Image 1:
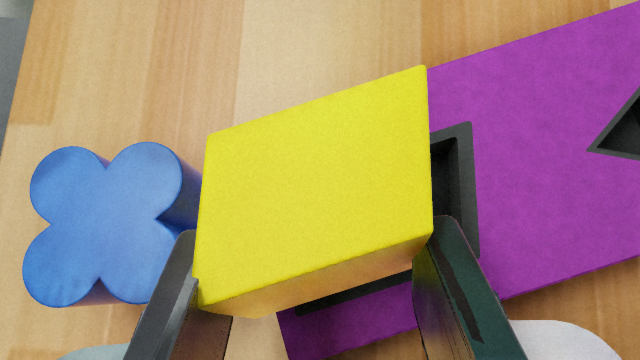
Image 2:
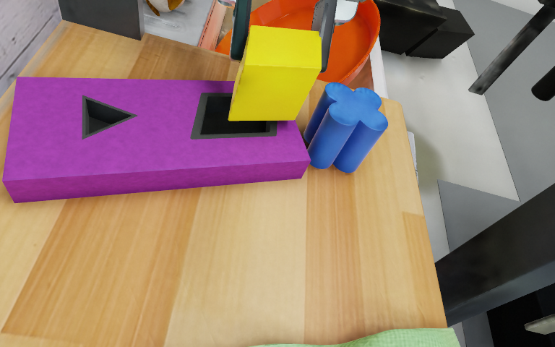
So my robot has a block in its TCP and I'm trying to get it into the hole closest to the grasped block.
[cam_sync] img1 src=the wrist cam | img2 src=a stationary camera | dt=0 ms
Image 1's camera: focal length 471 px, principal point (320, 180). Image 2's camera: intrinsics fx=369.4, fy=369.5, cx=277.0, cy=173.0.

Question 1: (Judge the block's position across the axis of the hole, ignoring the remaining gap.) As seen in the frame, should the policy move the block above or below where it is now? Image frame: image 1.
Above

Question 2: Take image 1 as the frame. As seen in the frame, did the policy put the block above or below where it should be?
Below

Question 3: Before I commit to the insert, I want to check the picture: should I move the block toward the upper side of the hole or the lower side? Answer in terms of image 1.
Move it toward the upper side in the picture.

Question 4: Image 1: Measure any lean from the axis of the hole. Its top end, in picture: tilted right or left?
left

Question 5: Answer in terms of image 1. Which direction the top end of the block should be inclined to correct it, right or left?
It should be inclined to the right.

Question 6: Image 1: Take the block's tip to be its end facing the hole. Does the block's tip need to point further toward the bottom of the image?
No

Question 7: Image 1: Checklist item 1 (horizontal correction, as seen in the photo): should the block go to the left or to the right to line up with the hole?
Right

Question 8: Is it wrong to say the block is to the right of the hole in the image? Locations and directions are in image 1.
Yes

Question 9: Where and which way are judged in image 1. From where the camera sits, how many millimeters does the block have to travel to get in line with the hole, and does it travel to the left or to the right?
13.1 mm, to the right
